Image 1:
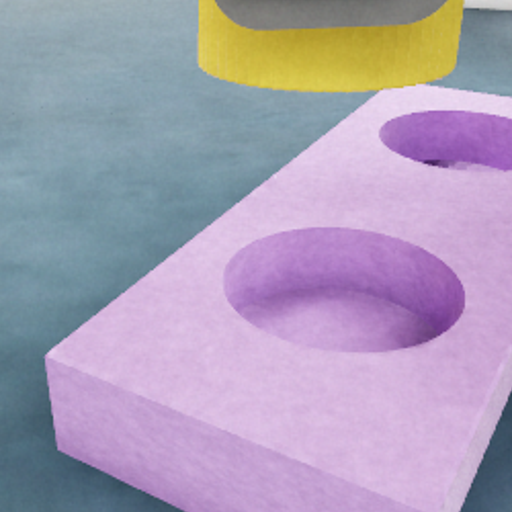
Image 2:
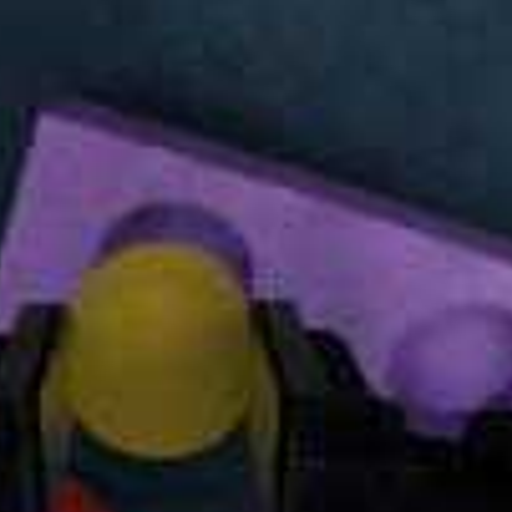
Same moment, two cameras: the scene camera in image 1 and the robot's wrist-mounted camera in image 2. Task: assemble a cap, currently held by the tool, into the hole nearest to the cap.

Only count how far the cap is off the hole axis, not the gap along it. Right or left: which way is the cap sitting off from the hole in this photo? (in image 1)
left
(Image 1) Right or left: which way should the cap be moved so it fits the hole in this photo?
right
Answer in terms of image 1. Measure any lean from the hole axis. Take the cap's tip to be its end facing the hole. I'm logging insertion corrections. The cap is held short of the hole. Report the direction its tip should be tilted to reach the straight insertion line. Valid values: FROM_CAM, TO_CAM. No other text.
FROM_CAM
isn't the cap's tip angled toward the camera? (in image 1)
yes
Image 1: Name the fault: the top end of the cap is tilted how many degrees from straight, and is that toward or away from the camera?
4 degrees away from the camera
